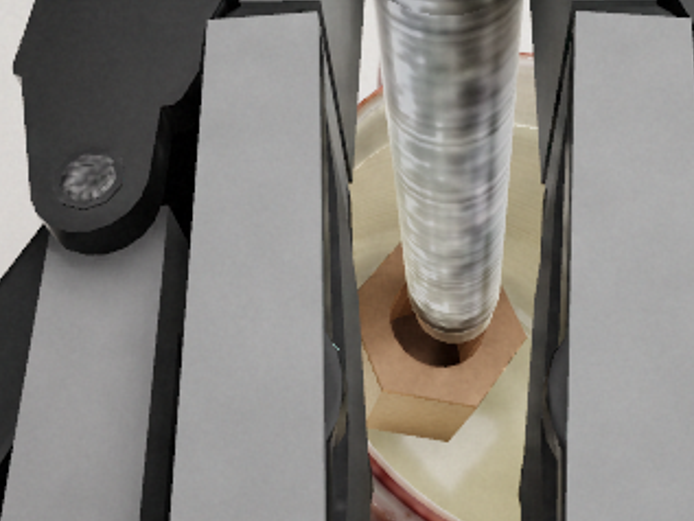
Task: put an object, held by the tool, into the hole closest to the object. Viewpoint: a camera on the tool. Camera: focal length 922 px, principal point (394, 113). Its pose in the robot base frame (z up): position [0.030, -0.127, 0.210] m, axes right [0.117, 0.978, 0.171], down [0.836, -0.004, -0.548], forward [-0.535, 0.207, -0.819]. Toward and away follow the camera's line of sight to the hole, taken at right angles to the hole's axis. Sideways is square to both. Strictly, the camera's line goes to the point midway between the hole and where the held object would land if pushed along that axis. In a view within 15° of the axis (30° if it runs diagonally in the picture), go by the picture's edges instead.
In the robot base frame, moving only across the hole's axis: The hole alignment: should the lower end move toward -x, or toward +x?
+x

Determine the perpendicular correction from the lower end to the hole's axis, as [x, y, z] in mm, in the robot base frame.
[1.4, -3.1, 0.0]

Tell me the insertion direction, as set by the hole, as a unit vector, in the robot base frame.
[0.00, 0.00, -1.00]

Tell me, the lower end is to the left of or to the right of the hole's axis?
right

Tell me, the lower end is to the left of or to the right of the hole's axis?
right

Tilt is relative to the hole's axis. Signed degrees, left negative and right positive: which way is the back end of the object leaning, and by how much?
-12°

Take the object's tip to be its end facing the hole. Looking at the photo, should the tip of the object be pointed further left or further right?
It should be pointed further left.

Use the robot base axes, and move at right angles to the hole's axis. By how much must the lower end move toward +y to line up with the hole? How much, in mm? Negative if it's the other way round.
-3.1

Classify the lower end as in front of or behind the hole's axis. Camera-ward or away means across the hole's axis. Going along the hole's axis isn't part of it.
behind

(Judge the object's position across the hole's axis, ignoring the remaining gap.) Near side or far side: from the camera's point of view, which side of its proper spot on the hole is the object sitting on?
Far side

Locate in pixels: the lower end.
(454, 308)

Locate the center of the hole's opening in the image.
(438, 319)

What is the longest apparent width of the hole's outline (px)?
99 px

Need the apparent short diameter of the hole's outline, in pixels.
89 px

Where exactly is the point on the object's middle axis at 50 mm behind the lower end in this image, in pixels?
(451, 186)

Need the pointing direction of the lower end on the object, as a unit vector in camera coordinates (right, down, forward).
[0.06, 0.56, 0.83]

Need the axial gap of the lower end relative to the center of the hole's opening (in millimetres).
2.0 mm

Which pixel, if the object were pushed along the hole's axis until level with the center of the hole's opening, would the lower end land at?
(451, 312)
